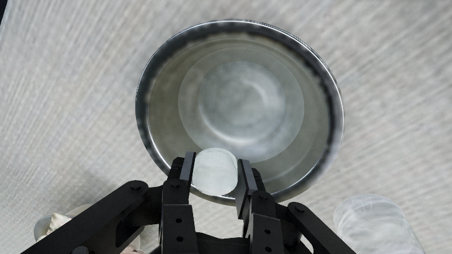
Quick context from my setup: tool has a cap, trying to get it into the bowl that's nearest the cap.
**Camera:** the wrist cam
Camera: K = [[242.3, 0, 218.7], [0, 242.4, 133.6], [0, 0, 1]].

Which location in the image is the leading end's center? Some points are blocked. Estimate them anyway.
(215, 164)
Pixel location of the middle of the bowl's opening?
(231, 133)
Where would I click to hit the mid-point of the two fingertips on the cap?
(215, 171)
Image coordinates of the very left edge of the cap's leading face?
(194, 160)
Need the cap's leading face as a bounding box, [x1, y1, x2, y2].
[194, 147, 237, 179]
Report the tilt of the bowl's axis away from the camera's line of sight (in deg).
32
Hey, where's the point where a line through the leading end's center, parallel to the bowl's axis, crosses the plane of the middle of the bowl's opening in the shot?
(216, 161)
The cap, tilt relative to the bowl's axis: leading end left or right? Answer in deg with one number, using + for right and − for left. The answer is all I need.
-10
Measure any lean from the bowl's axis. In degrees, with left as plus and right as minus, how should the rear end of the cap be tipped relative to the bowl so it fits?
+10°
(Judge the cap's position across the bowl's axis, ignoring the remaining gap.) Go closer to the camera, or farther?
Closer.
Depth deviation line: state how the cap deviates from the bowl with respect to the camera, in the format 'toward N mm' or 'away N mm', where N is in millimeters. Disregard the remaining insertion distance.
away 26.3 mm
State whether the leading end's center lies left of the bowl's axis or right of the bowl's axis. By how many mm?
3.7 mm left
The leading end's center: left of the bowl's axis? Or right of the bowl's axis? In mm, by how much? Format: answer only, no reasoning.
3.7 mm left
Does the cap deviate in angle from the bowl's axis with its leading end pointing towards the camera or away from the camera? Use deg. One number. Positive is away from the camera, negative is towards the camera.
-3
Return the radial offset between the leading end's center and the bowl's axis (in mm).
26.6
